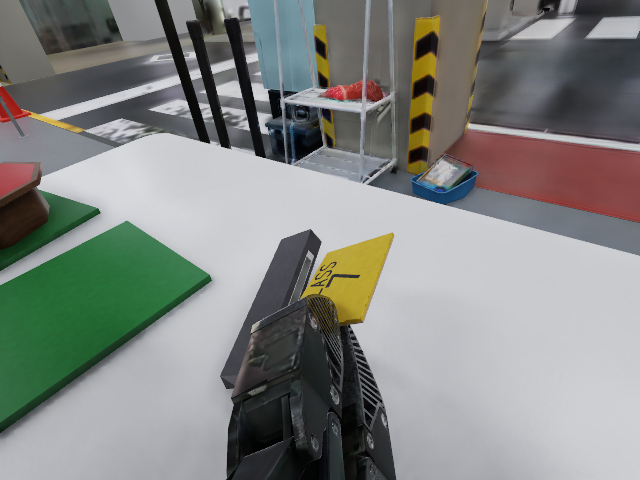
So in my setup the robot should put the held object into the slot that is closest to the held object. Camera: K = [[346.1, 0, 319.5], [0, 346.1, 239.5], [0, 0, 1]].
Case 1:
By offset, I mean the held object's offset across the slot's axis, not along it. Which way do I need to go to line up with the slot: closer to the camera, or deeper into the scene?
Deeper into the scene.
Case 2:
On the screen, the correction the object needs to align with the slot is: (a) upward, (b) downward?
(b) downward
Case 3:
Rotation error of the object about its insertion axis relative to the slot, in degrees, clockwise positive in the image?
+13
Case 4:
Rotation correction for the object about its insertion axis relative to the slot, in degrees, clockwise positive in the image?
-13
